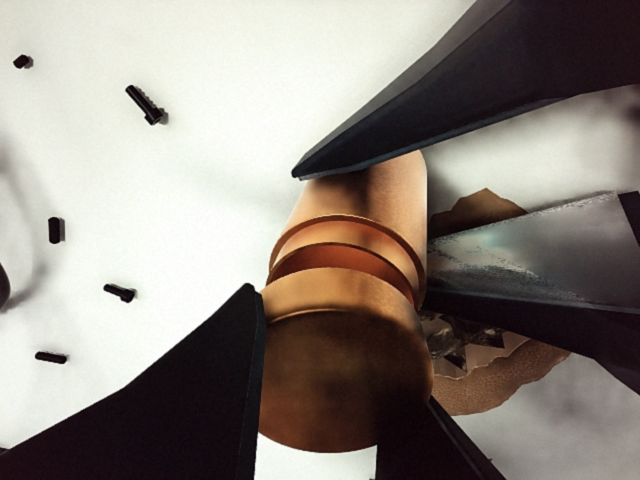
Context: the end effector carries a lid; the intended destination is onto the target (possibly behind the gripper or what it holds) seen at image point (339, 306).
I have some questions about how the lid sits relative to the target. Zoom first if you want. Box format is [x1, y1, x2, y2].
[140, 170, 440, 470]
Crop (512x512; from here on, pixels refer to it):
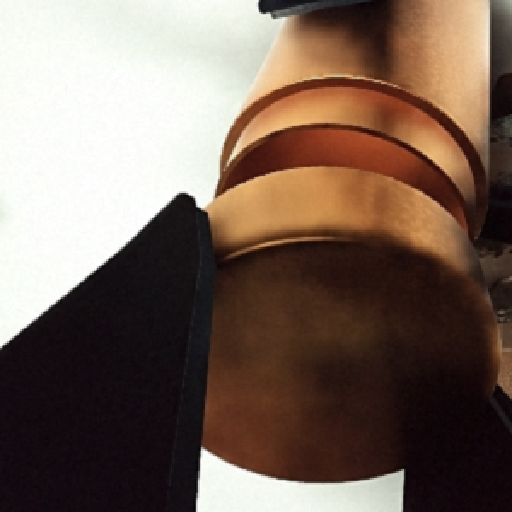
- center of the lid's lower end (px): [322, 298]
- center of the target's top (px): [339, 233]
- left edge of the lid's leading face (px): [163, 276]
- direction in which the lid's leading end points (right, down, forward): [0.01, -0.49, 0.87]
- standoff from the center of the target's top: 10.0 mm
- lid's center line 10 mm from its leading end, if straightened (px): [303, 375]
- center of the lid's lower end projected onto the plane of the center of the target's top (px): [338, 235]
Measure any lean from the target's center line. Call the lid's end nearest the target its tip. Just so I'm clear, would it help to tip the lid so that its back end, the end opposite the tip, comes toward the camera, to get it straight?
No
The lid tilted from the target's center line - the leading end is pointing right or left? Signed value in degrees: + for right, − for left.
-10
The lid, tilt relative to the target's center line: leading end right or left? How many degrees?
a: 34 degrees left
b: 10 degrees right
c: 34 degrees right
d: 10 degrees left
d
